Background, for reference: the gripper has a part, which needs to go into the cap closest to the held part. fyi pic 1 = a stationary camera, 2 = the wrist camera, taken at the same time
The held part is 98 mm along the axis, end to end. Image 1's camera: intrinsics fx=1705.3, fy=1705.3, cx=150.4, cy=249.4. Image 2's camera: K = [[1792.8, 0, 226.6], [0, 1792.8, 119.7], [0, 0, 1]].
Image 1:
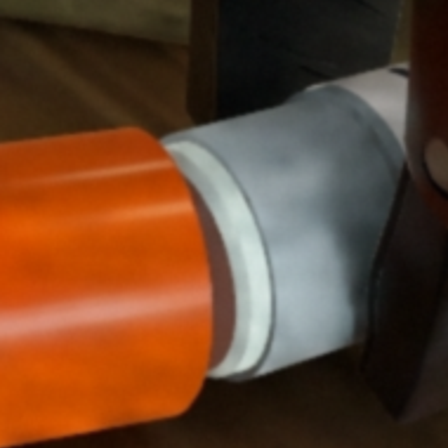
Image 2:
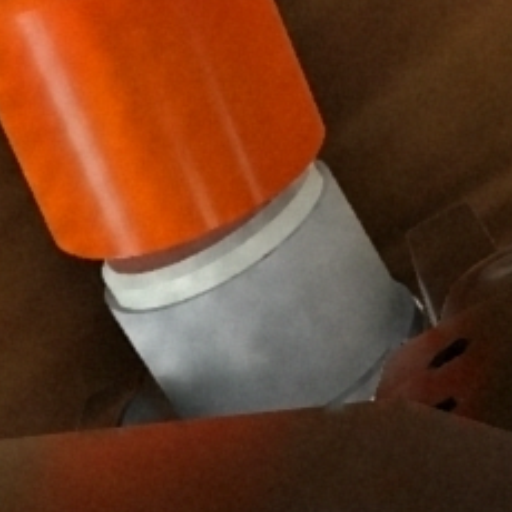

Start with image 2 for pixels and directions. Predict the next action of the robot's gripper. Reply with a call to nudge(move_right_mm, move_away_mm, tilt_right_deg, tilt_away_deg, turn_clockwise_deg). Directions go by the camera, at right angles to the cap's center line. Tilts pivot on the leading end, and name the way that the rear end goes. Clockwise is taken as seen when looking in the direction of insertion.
nudge(0.1, 0.1, -8, 2, 0)
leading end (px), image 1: [175, 266]
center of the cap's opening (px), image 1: [149, 271]
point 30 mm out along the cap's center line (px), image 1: [422, 227]
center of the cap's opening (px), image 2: [189, 181]
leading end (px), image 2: [199, 205]
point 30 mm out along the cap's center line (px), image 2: [303, 442]
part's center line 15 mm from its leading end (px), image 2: [276, 330]
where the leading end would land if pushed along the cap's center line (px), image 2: [189, 181]
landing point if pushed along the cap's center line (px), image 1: [150, 270]
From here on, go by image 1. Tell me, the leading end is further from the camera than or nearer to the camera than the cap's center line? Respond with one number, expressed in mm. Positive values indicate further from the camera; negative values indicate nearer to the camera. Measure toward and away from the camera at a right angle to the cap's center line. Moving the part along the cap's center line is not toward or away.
0
